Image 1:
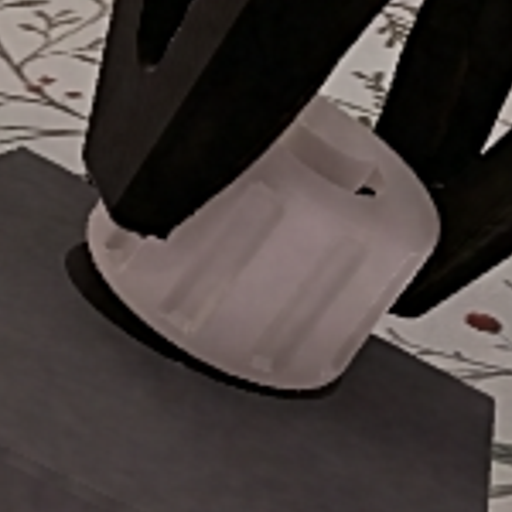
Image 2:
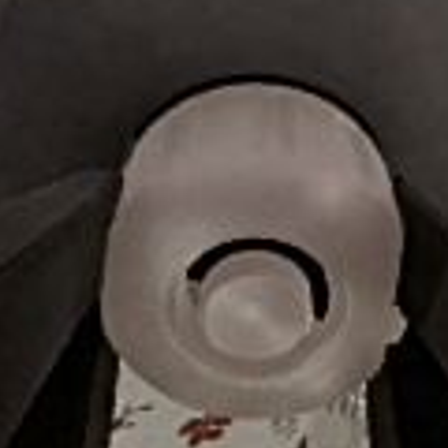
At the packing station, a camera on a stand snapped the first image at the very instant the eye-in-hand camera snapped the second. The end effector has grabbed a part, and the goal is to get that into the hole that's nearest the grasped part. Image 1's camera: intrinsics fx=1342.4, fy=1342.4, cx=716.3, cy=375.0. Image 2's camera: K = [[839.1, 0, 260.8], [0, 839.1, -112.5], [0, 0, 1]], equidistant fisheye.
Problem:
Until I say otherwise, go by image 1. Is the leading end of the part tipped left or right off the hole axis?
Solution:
Left
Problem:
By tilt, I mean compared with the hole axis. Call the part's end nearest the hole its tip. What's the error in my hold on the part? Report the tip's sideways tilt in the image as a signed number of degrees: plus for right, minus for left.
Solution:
-5.9°
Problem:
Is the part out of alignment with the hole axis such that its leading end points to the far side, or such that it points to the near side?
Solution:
Far side
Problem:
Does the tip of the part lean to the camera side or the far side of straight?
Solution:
It leans to the far side, by 8.6°.
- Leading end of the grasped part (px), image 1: (223, 291)
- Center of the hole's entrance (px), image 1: (210, 318)
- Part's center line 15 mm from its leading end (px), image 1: (305, 179)
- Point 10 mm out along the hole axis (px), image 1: (256, 235)
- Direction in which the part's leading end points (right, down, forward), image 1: [-0.64, 0.71, 0.30]
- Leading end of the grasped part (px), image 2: (255, 210)
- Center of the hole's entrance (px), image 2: (254, 192)
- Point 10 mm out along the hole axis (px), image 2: (255, 249)
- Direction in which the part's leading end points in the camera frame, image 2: [-0.01, -0.06, 1.00]
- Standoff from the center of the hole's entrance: 3.2 mm
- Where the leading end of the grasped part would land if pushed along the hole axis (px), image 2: (254, 193)
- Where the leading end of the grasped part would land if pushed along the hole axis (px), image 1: (209, 317)
